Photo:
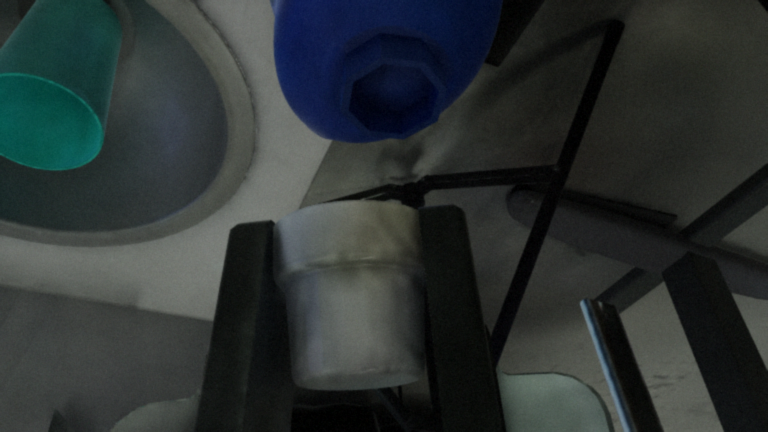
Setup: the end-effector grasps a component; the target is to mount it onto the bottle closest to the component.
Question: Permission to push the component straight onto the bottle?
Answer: Not yet. Swing the component's back end 20° to the near side, pivoting on its leading end. Move the component 8.3 mm right and 2.1 mm to the near side. Then push it straight on.
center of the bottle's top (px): (393, 101)
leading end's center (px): (352, 228)
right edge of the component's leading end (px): (431, 223)
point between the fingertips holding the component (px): (355, 253)
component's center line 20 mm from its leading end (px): (358, 357)
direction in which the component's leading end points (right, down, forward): [-0.06, -0.94, 0.35]
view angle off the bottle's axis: 40°
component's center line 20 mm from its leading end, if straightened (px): (355, 340)
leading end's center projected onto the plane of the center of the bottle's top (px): (348, 113)
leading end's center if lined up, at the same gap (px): (405, 215)
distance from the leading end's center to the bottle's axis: 8.6 mm
